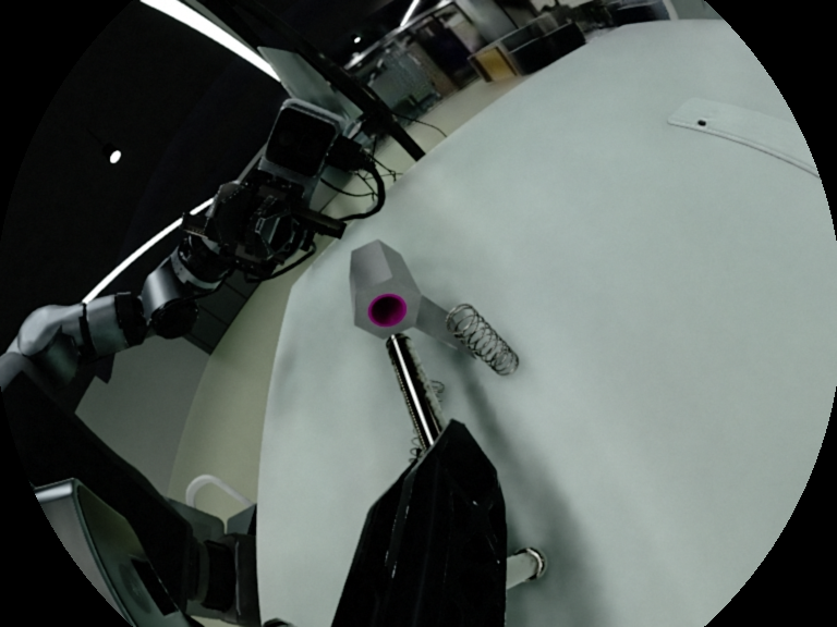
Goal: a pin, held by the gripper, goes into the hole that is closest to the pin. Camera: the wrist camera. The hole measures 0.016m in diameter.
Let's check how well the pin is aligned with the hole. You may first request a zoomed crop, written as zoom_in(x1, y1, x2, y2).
zoom_in(300, 240, 470, 410)
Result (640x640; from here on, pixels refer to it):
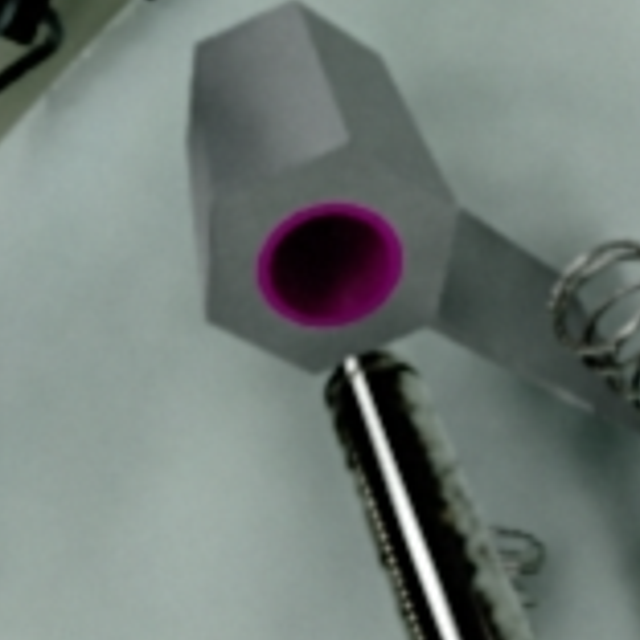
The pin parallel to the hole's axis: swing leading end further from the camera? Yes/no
Yes
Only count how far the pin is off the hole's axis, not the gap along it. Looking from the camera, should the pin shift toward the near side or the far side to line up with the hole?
Near side
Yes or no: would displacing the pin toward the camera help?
Yes
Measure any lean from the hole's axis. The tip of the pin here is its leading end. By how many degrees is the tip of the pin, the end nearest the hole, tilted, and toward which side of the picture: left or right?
3° to the left
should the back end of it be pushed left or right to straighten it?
left
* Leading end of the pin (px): [369, 383]
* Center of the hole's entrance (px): [330, 267]
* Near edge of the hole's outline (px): [315, 215]
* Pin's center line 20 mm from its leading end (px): [418, 510]
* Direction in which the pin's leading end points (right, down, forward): [-0.31, -0.63, 0.71]
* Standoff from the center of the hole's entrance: 14.8 mm
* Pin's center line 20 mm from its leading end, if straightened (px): [405, 498]
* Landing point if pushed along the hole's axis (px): [348, 314]
